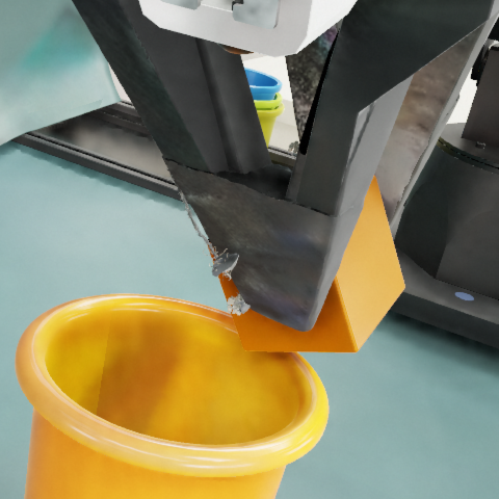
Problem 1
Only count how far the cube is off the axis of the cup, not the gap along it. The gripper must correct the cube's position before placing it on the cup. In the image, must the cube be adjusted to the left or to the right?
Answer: To the left
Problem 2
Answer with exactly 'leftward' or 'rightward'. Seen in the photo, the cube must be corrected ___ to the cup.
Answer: leftward
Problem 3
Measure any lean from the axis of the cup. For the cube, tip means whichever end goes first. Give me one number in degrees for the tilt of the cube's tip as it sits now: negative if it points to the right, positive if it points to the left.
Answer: -30°
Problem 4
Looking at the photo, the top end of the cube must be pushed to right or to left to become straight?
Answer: right
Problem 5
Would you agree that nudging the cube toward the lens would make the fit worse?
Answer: No
